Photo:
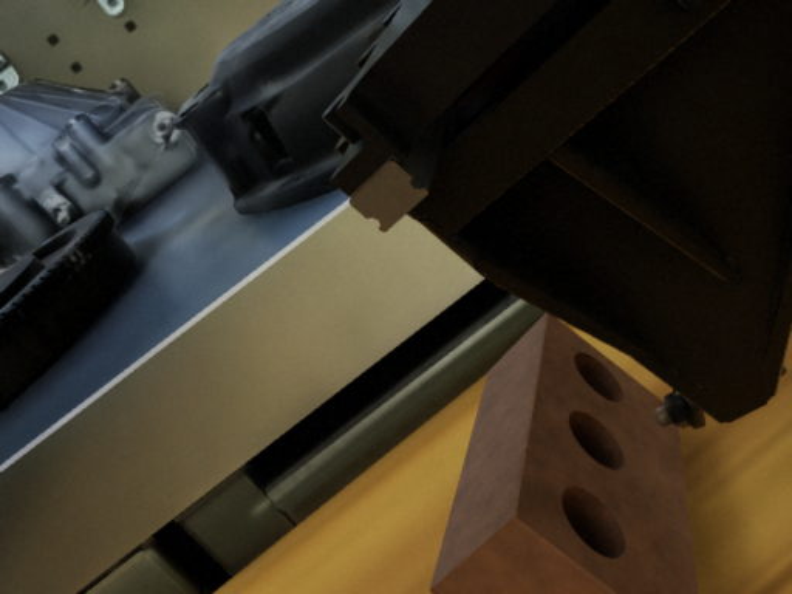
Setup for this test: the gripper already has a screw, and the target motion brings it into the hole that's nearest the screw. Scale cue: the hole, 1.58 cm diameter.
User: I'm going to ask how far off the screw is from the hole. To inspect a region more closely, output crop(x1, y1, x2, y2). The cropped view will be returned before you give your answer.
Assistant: crop(412, 214, 792, 594)
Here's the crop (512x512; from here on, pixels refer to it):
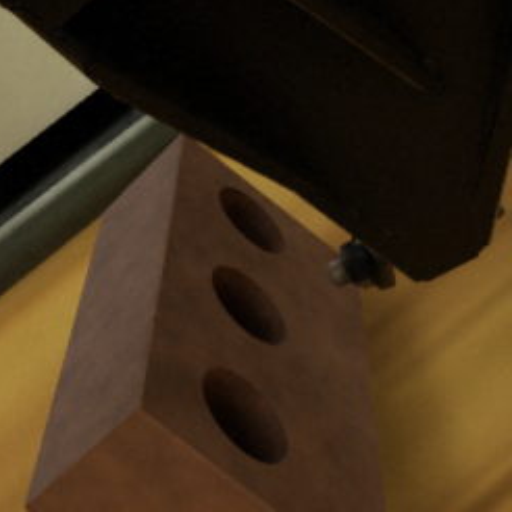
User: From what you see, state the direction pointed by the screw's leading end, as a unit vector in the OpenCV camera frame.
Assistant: [-0.72, 0.46, 0.51]
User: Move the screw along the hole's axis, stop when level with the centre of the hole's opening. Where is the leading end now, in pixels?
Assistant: (270, 329)
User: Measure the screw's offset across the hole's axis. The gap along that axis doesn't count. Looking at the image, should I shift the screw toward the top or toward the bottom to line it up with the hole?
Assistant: Shift it toward the top of the image.
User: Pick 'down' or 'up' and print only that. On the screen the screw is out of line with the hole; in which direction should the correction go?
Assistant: up
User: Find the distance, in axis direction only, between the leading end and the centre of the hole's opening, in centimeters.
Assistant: 1.42
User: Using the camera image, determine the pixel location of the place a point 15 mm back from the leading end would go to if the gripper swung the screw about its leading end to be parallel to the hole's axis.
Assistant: (404, 215)
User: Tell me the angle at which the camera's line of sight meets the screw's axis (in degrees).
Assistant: 71
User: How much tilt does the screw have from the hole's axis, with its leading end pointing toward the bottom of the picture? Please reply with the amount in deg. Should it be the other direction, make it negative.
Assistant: -15
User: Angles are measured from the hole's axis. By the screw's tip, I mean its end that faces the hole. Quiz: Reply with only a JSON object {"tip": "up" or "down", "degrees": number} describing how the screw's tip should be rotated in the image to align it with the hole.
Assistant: {"tip": "down", "degrees": 15}
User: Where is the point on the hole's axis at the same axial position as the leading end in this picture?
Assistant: (310, 250)
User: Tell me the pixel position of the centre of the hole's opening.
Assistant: (249, 304)
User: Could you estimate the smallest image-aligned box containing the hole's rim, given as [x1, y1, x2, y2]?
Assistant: [211, 265, 286, 344]
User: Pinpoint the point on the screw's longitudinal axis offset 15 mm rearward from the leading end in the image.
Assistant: (421, 237)
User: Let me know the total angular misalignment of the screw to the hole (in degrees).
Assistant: 15
